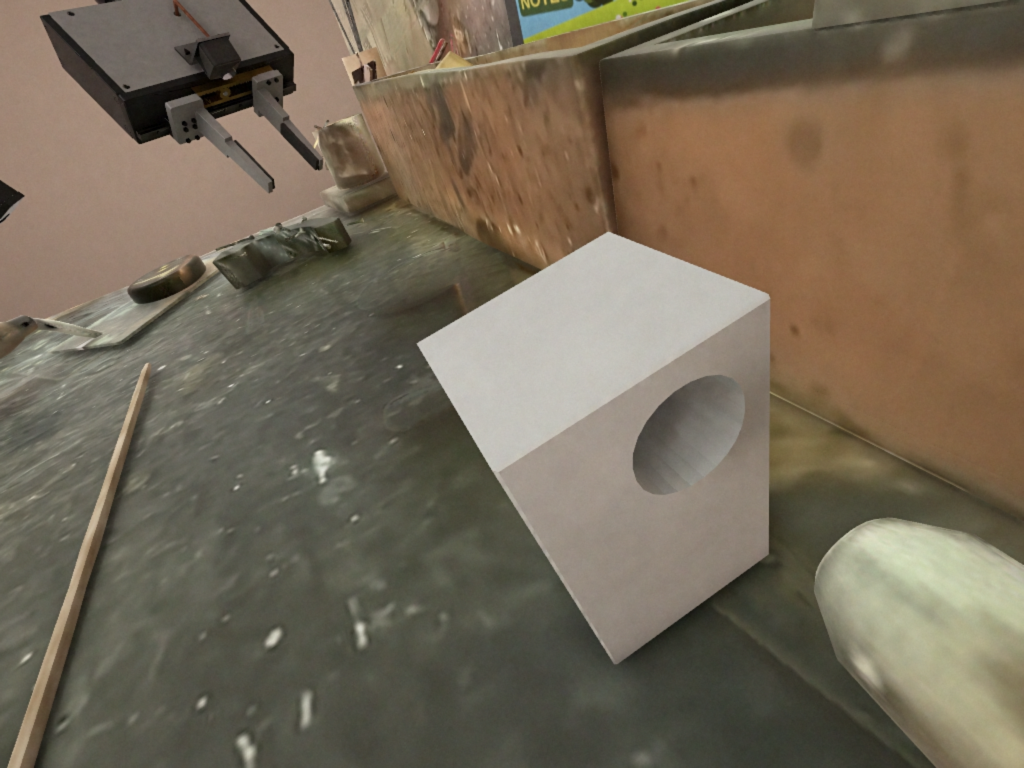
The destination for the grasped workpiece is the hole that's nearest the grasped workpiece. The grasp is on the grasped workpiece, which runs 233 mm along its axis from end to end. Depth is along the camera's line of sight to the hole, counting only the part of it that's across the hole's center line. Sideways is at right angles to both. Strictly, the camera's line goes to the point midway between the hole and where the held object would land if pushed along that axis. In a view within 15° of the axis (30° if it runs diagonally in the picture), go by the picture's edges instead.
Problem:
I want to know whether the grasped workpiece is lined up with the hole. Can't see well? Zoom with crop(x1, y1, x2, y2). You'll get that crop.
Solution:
crop(534, 260, 1024, 750)
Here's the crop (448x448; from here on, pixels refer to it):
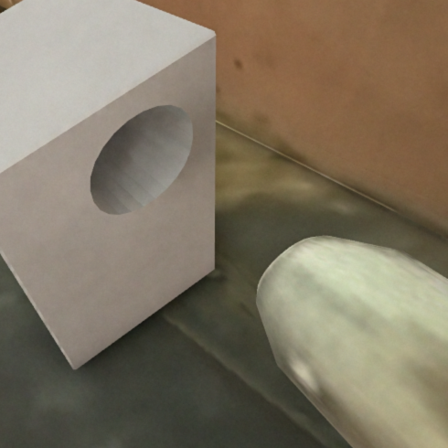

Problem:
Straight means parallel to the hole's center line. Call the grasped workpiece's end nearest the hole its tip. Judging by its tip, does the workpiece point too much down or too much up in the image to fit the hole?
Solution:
up

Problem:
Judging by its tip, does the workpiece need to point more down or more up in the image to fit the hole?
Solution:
down

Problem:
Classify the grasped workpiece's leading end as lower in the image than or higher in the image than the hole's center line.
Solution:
higher

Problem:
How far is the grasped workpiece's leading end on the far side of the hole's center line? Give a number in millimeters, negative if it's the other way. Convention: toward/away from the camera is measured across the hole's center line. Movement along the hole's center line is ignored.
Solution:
-3.3

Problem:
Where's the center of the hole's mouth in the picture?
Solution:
x=143, y=163

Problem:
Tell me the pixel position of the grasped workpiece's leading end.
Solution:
x=285, y=268

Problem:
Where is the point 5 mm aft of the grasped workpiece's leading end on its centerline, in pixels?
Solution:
x=327, y=302

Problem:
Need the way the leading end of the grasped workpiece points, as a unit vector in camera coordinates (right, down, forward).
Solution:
[-0.39, -0.50, 0.77]

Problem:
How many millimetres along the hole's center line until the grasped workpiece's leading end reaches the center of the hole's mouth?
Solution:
26.0 mm

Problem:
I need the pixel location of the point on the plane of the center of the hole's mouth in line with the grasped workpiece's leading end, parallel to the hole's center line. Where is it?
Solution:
x=139, y=152

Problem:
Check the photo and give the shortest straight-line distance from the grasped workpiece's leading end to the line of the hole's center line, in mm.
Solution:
3.5 mm
